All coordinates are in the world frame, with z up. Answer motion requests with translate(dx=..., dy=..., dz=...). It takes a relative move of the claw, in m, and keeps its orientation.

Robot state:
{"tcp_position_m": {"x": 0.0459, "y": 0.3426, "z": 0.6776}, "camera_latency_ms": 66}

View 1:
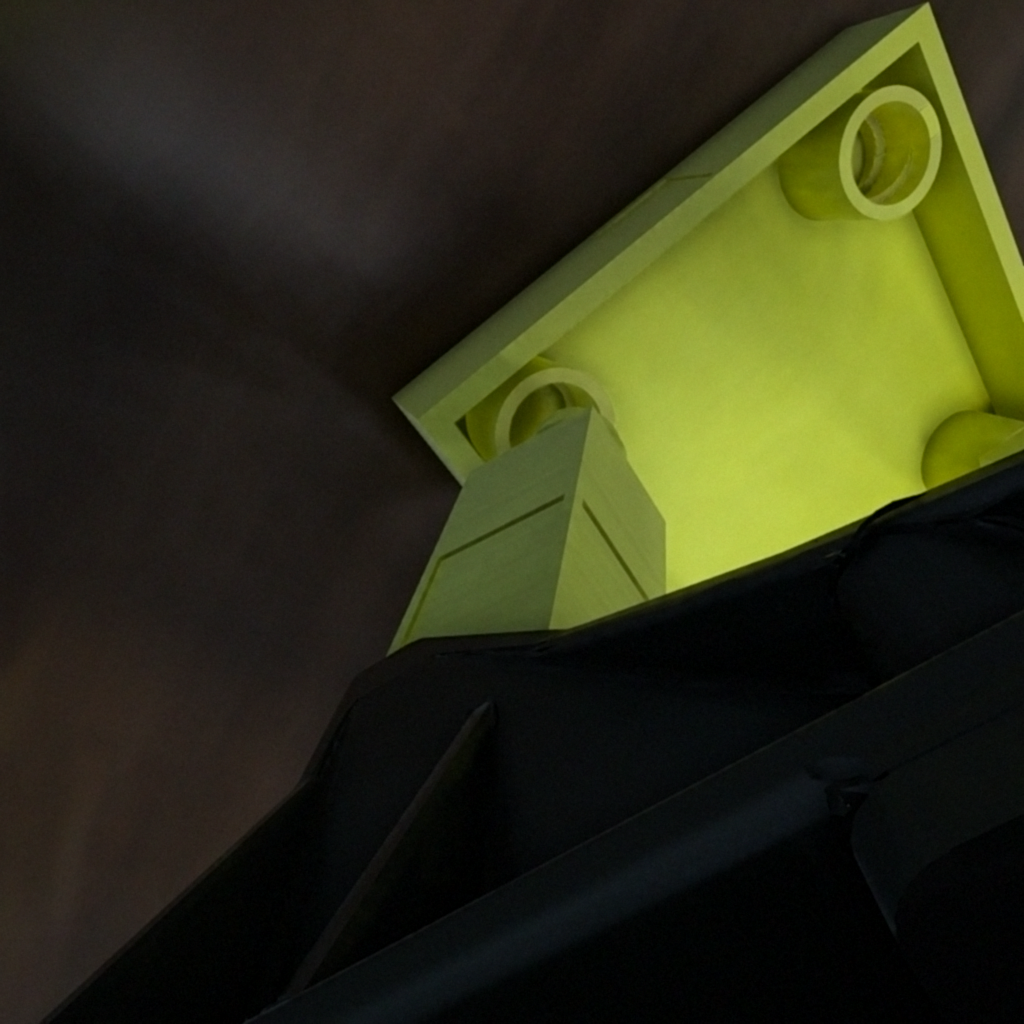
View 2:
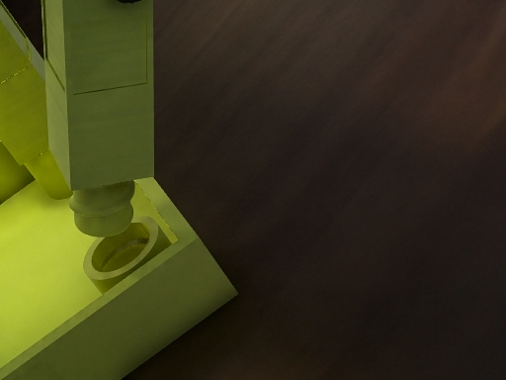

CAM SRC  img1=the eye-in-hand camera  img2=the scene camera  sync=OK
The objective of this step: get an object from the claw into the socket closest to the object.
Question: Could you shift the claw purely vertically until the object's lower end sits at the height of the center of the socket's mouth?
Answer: translate(dx=0.0000, dy=0.0000, dz=-0.0125)
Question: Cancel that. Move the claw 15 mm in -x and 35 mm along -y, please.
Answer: translate(dx=-0.0150, dy=-0.0350, dz=0.0000)
